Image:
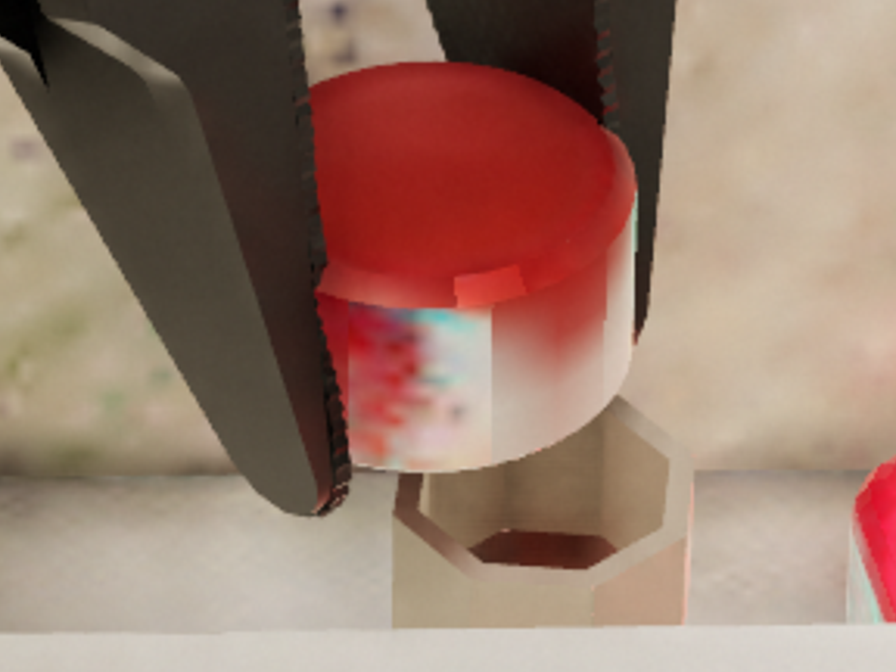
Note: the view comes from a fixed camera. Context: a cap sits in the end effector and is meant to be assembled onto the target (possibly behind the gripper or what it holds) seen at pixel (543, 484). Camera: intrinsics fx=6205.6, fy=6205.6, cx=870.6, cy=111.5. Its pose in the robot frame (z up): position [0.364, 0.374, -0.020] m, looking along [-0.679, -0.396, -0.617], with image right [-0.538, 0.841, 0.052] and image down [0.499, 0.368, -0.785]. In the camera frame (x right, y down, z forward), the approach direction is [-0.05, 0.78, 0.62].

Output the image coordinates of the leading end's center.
(428, 352)

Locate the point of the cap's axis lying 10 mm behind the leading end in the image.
(426, 208)

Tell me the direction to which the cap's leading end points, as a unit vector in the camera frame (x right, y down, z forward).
[-0.03, 0.82, 0.57]

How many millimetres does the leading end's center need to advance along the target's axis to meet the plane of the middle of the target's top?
8.4 mm

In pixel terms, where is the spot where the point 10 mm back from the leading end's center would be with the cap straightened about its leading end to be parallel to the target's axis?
(429, 214)

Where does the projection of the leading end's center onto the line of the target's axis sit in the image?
(546, 372)

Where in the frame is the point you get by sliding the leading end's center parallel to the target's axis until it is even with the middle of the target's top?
(427, 464)

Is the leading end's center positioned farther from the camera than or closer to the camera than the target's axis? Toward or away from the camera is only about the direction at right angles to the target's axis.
farther

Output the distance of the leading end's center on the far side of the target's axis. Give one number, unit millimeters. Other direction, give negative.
1.6

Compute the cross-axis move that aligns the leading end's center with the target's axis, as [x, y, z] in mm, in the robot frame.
[-2.5, 6.3, 0.0]

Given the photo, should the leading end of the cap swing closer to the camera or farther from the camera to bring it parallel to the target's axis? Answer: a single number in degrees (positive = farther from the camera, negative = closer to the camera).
3

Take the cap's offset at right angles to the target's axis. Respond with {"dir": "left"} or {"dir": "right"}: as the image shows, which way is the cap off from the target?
{"dir": "left"}

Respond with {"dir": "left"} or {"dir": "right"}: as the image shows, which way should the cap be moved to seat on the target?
{"dir": "right"}

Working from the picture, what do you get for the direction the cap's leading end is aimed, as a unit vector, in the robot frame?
[0.04, 0.05, -1.00]

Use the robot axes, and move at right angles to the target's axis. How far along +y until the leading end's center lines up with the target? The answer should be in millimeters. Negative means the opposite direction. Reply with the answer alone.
6.3

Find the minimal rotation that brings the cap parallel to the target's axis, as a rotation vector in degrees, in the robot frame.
[-3, 2, 0]
